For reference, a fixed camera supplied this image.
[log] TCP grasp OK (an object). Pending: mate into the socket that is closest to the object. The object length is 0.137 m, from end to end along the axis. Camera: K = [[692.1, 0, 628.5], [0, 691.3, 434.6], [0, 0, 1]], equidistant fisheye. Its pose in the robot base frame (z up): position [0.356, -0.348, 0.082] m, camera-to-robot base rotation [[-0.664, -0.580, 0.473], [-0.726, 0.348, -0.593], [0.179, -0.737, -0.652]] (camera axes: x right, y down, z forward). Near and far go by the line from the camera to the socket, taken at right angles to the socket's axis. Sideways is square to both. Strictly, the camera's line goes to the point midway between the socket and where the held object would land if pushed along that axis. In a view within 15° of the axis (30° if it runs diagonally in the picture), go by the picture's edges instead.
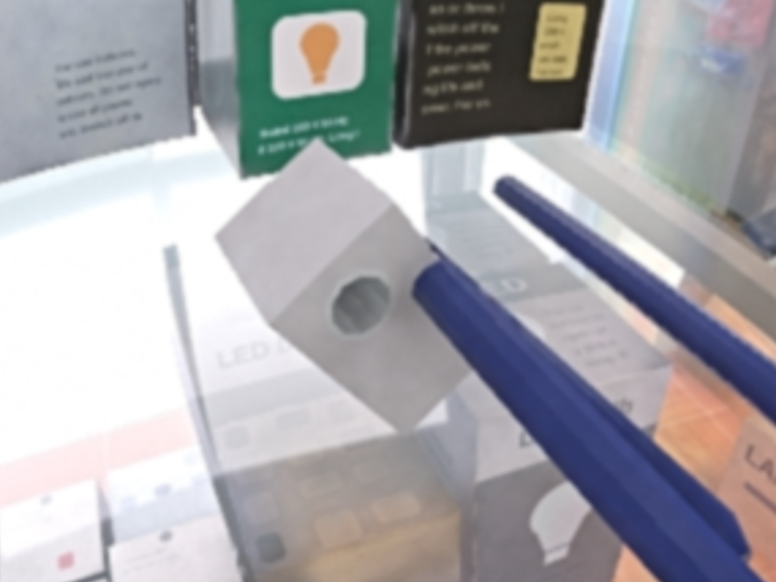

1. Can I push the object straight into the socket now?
Not yet. Swing the object's rear end 4° toward the top of the picture and 9° toward the viewer, pivoting on its leading end. Move the object 10 mm toward the bottom of the picture and 5 mm toward the viewer. Then guide it straight in.

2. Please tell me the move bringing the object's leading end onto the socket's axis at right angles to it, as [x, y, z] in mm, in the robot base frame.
[0.0, 11.0, -1.6]

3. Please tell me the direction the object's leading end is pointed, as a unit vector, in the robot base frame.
[0.98, 0.04, 0.17]

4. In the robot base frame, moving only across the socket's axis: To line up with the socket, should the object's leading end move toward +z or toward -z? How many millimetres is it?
-z, 2 mm

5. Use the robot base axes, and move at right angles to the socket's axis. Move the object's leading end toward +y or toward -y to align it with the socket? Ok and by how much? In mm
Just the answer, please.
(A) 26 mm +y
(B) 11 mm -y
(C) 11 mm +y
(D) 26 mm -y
C
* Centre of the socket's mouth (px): (361, 305)
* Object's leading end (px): (434, 282)
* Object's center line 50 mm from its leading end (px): (666, 535)
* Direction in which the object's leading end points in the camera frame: [-0.65, -0.68, 0.33]
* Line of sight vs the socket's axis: 38°
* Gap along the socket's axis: 2 mm
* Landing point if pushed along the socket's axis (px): (428, 276)
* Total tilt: 10°
